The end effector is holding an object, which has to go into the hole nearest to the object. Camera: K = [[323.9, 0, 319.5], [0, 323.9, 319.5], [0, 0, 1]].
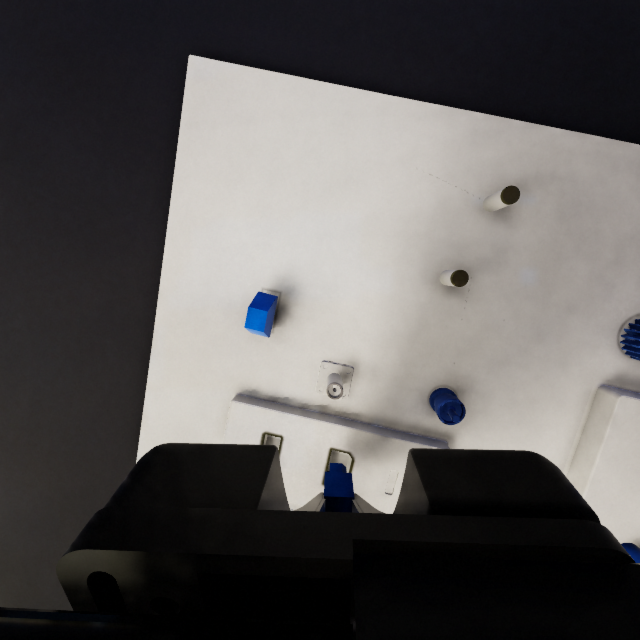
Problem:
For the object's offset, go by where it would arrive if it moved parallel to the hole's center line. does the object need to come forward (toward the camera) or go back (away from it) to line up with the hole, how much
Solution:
back, 5 mm
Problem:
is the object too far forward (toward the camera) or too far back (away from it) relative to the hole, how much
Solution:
too far forward, 5 mm
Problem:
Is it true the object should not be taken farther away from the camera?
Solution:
No
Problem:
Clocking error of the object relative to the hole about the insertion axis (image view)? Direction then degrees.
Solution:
CCW 11 deg
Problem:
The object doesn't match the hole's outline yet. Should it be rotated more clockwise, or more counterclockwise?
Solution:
It should be rotated more clockwise.
